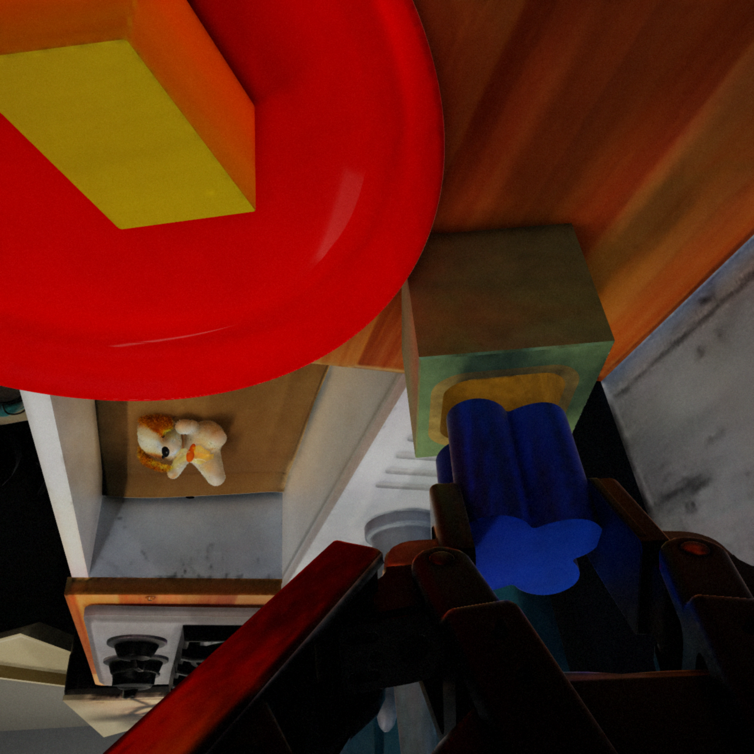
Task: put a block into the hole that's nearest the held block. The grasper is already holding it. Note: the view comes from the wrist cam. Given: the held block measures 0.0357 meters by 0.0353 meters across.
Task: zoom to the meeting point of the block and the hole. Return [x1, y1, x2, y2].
[280, 250, 620, 590]
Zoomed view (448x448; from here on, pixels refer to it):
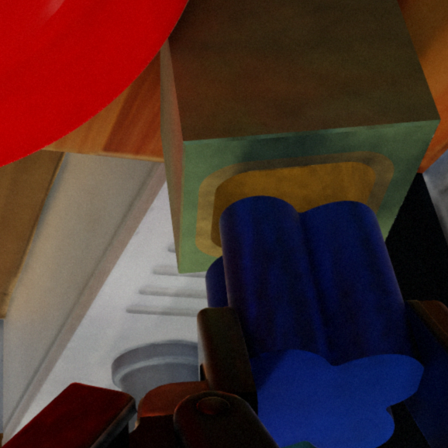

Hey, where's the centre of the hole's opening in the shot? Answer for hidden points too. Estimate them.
(289, 209)

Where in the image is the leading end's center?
(288, 253)

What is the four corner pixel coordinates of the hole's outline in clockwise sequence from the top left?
(216, 173), (383, 158), (351, 241), (208, 253)

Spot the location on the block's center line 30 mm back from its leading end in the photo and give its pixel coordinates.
(310, 364)

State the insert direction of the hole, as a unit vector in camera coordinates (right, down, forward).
[-0.08, -0.82, 0.56]

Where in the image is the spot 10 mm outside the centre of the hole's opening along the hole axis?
(297, 246)

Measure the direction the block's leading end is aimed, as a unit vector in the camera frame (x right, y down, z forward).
[0.00, -0.67, 0.74]

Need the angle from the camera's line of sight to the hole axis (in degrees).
61 deg

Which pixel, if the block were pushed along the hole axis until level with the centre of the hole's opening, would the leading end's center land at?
(278, 206)

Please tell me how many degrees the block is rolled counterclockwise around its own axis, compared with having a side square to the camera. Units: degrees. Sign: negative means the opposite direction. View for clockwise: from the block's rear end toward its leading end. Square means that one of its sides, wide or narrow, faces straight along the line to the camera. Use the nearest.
-20

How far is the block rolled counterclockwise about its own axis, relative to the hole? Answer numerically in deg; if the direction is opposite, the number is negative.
-8

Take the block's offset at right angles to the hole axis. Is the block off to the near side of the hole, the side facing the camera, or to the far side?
near

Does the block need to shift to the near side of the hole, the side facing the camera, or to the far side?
far

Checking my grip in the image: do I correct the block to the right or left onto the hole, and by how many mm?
Right, 2.4 mm

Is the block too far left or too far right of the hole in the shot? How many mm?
Left, 2.4 mm

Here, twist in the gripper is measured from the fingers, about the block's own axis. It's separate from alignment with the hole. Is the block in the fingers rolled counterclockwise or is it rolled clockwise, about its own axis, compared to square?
clockwise

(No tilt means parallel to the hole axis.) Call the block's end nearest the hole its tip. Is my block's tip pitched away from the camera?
Yes.

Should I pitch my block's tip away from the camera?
No.
